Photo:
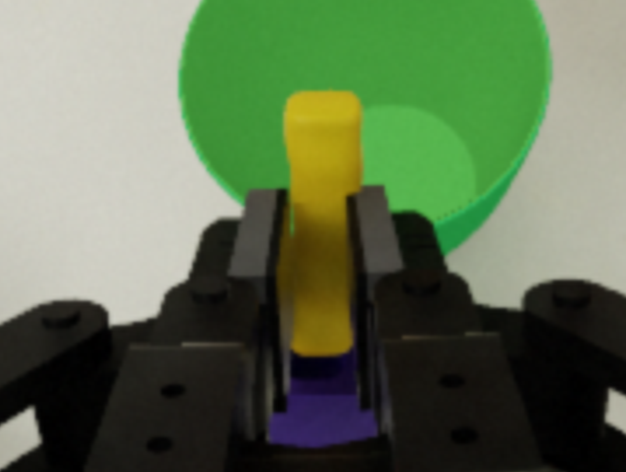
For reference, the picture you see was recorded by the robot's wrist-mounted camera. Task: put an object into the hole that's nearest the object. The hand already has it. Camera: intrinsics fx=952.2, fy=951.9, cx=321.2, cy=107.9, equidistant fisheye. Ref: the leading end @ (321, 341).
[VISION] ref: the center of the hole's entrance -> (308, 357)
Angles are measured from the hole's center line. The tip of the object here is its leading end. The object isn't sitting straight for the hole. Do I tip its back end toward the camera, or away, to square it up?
Toward

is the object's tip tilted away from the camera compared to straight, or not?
no

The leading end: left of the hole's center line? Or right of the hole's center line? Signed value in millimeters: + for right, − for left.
2

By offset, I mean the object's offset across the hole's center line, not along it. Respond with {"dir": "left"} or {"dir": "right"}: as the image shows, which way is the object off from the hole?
{"dir": "right"}

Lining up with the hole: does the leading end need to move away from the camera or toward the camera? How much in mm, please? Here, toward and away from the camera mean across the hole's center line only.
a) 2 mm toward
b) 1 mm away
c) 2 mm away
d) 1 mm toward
a

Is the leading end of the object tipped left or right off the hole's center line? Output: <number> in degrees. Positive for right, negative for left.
0

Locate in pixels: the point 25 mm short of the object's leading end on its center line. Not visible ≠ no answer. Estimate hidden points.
(321, 236)

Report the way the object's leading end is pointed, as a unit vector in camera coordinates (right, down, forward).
[0.00, 0.87, 0.50]

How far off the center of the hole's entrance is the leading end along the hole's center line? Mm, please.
3 mm

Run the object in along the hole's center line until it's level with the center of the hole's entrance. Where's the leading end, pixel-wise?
(321, 351)

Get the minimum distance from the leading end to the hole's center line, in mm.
3
